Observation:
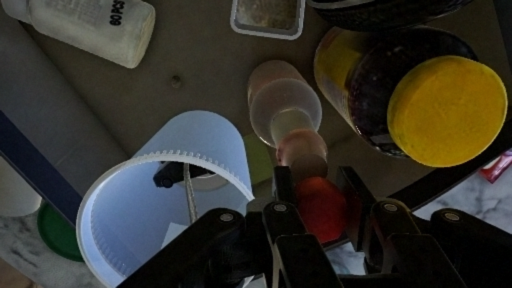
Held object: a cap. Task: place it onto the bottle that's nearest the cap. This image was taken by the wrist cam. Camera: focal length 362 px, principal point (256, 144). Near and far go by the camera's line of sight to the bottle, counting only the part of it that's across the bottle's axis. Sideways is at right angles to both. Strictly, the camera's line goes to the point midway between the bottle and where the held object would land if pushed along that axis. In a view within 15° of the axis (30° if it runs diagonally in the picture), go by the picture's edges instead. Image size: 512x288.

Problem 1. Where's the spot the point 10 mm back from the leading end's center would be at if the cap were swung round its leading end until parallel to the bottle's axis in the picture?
(318, 214)
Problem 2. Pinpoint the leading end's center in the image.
(314, 202)
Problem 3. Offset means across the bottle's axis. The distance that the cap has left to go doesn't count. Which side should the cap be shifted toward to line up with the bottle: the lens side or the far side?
the lens side
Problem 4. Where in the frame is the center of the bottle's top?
(309, 171)
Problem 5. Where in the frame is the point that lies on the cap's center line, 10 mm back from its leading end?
(318, 212)
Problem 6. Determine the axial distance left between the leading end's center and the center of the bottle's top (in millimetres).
10.4 mm
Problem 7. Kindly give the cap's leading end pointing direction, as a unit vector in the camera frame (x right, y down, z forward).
[-0.03, -0.29, 0.96]
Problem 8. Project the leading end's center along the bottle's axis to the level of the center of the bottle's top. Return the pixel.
(309, 190)
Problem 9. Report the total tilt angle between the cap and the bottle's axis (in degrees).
5 degrees
